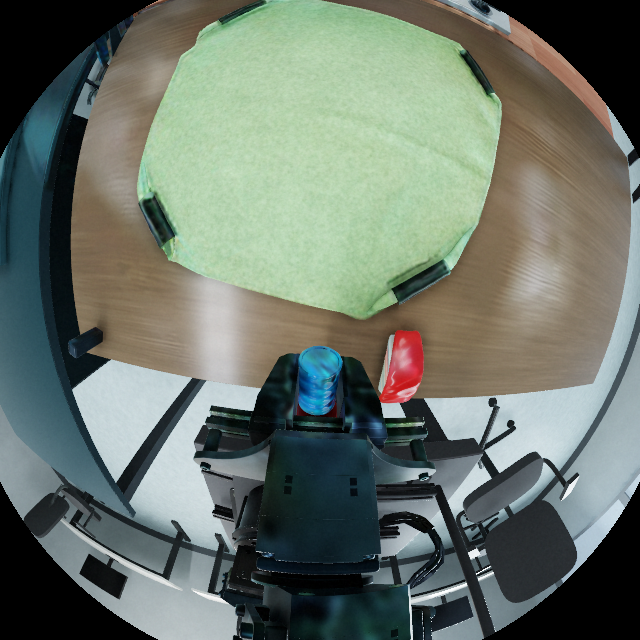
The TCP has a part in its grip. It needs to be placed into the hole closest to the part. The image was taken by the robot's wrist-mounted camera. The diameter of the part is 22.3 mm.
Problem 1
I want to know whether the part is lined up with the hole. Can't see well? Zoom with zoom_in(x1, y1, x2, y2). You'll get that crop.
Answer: zoom_in(260, 330, 380, 450)
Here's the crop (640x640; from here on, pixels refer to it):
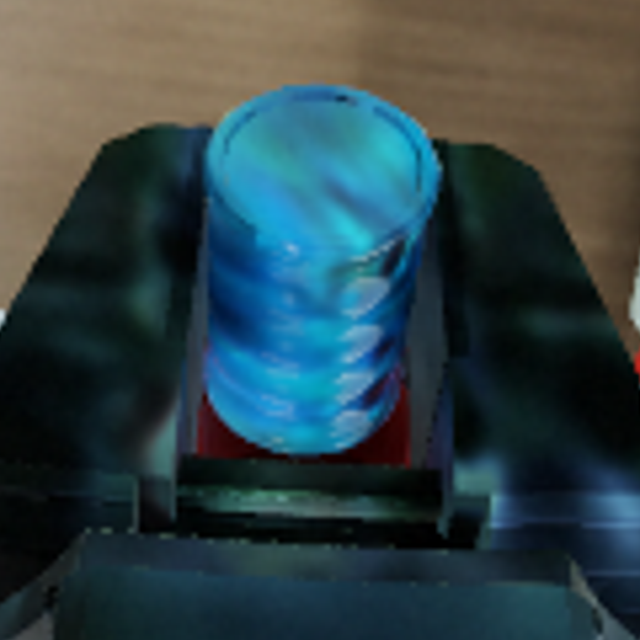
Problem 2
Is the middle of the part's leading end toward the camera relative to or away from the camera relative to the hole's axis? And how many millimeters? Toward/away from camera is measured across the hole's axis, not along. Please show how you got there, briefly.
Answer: Leading end at (302, 375), hole at (313, 432)
Gap along the axis ≈ 1.4 mm
Pushed straight in, it lands at (302, 382)
Its miss has a component of 48.5 px away from the camera
Scale that way ≈ 7.17 px/mm
Offset = 48.5 / 7.17 = 6.8 mm
=> away, 6.8 mm
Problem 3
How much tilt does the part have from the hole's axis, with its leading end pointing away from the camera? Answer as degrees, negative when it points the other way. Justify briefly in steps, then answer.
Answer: If it were straight, the part would be seen about 36° from end-on
It's seen about 35° from end-on
Its rear end leans 36 - 35 = 1° toward the camera, so its leading end points away from the camera
=> 1
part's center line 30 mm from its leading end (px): (319, 197)
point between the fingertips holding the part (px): (316, 188)
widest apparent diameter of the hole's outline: 226 px
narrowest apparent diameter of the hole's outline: 183 px
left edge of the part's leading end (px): (204, 363)
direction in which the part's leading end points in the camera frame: [-0.06, 0.81, 0.59]
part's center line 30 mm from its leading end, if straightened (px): (321, 193)
